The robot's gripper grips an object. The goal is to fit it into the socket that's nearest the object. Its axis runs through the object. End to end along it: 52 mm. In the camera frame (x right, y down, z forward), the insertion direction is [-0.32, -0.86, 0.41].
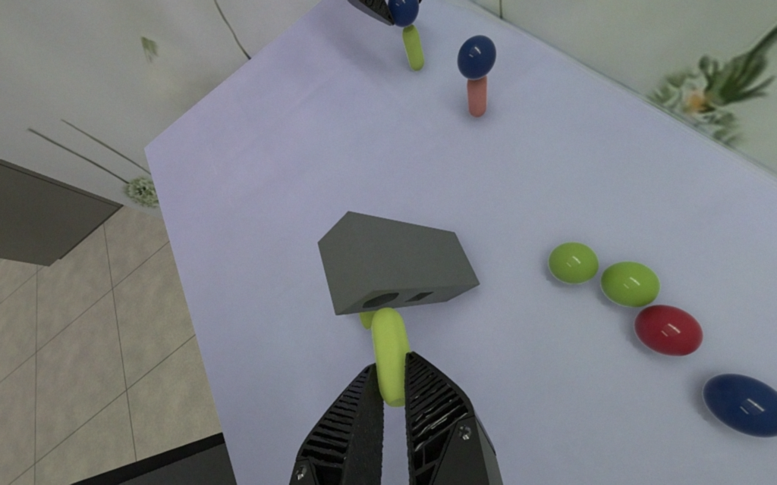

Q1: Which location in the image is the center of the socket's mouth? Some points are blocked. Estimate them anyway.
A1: (380, 300)

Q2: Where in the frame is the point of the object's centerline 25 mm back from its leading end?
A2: (391, 350)

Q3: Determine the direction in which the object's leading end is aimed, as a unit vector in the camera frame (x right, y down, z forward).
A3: [-0.16, -0.67, 0.72]

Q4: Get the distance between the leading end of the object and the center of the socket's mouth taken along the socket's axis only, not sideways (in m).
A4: 0.009

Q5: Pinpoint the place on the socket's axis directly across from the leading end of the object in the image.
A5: (384, 313)

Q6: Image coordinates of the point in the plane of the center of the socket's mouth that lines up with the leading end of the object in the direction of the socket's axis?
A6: (380, 300)

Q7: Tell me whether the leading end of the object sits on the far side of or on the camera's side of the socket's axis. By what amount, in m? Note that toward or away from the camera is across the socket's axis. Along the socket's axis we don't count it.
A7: Can't tell exactly from this view: probably between 0.010 m to the camera's side and 0.002 m to the far side. A closer look or another angle would help.

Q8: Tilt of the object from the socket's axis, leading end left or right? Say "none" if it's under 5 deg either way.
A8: right

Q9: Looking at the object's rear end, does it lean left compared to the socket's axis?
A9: yes

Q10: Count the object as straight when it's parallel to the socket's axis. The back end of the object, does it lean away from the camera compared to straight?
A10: No

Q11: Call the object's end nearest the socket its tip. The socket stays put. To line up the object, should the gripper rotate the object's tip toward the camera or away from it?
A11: Rotate the tip 22° toward the camera.
